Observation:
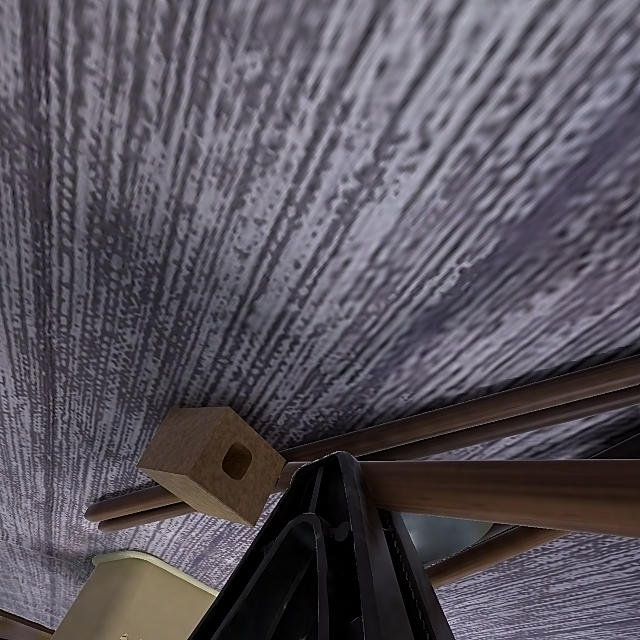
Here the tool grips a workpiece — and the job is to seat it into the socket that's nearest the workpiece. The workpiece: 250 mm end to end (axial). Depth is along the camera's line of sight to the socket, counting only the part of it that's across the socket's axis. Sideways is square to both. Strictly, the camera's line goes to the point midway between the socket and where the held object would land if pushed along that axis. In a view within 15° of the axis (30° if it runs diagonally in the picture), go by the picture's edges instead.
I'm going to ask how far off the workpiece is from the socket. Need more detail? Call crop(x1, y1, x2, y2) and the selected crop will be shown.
crop(190, 420, 320, 550)
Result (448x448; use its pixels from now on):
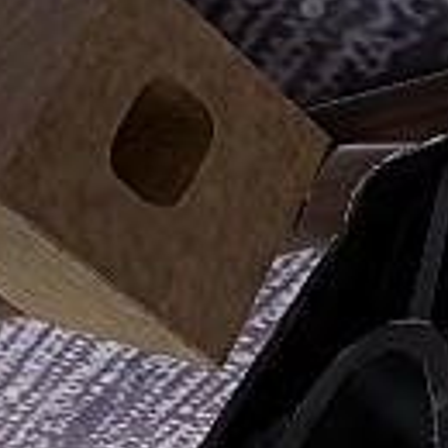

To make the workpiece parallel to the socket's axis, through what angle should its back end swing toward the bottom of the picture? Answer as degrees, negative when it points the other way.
+3

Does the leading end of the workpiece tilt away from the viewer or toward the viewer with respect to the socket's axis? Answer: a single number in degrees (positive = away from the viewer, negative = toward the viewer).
+9

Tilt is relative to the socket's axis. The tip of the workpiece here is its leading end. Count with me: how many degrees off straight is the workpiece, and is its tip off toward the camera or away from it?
9 degrees, away from the camera.
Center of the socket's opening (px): [163, 141]
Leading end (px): [346, 209]
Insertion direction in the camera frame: [-0.76, 0.17, 0.63]
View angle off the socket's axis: 38°
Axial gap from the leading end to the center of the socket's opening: 20.9 mm
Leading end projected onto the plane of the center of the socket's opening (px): [153, 182]
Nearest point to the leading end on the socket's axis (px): [355, 161]
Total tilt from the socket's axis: 9°
